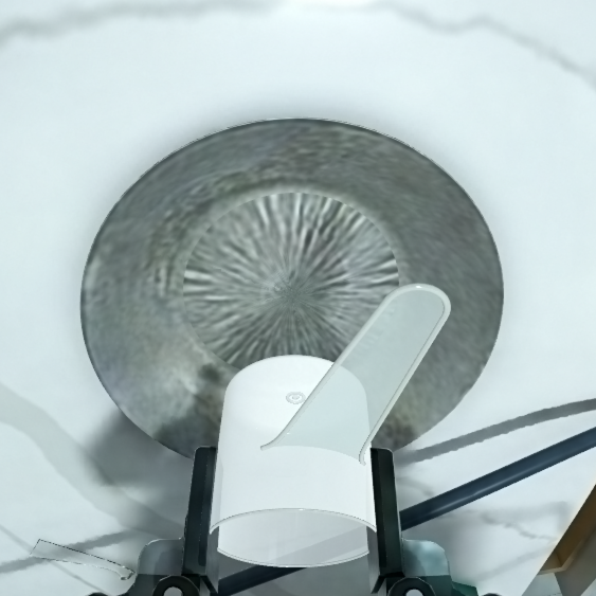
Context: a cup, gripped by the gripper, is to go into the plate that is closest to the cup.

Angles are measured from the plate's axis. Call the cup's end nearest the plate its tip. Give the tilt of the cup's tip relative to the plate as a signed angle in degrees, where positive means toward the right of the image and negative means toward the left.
+5°
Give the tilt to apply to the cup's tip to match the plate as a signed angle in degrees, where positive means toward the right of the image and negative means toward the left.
-5°
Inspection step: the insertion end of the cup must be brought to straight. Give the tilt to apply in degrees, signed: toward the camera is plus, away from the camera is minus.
-13°
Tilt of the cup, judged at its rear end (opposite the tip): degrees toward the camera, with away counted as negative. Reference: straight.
-13°
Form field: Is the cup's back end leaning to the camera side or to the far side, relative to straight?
The back end leans 13° to the far side.
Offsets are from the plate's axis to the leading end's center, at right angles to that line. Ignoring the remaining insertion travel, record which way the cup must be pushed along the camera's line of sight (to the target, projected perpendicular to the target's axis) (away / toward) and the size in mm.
Toward, 18.0 mm
